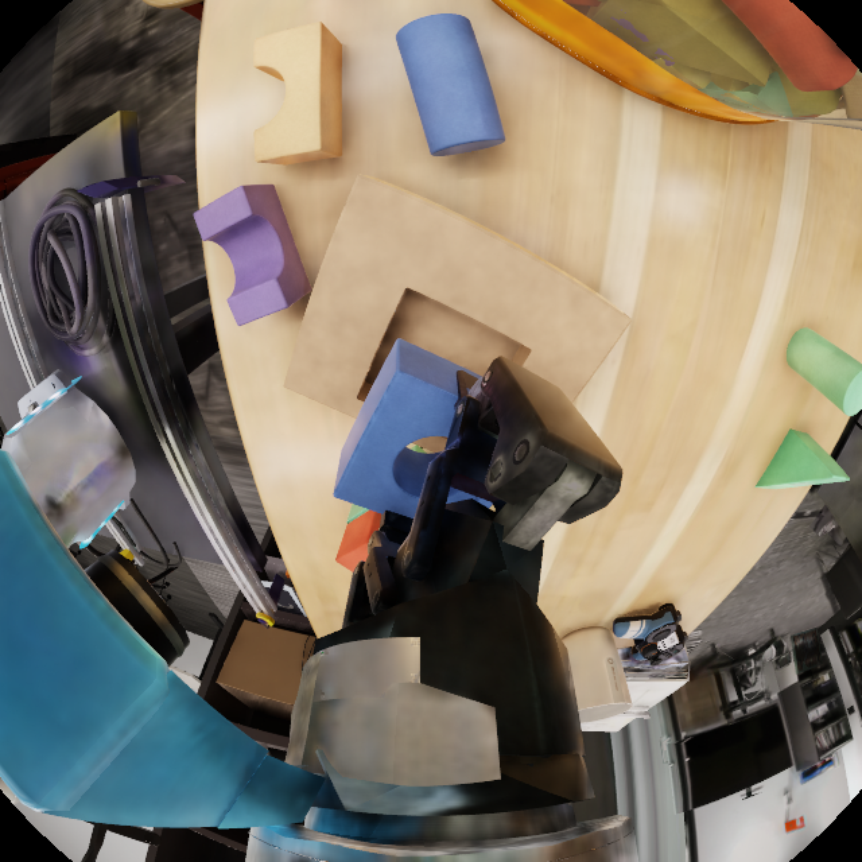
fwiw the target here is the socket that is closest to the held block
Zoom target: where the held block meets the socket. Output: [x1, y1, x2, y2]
[270, 220, 590, 540]
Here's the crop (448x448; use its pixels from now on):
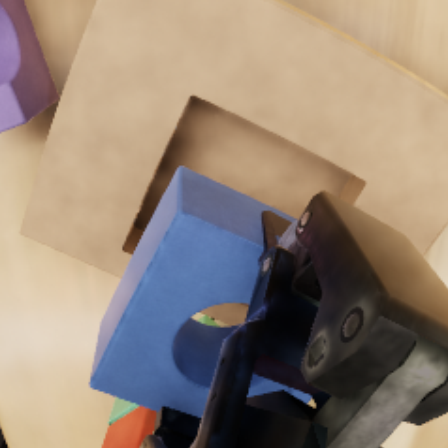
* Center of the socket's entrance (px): [238, 216]
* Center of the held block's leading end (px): [225, 286]
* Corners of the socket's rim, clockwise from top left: [190, 93], [368, 182], [276, 319], [120, 251]
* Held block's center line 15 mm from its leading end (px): [228, 309]
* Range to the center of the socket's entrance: 22.1 cm
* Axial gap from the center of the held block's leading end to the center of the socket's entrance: 0.0249 m
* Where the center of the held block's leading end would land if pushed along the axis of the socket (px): [230, 254]
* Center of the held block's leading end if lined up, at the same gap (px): [234, 246]

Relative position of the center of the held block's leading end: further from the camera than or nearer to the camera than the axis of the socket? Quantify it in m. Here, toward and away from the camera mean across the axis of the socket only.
0.0182 m further

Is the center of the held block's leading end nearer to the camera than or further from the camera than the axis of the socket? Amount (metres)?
0.0182 m further

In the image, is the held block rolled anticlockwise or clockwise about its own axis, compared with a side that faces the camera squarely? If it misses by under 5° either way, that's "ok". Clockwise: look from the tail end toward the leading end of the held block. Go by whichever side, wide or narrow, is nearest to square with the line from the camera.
Clockwise

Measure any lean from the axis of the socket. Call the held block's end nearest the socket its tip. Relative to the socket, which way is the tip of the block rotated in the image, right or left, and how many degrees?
Left, 8 degrees

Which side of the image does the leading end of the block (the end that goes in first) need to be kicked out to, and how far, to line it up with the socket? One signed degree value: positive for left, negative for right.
-8°

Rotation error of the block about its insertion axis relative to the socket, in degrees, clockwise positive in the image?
+3

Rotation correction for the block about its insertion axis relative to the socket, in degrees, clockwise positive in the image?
-3

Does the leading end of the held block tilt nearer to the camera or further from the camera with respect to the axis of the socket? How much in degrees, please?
1° further
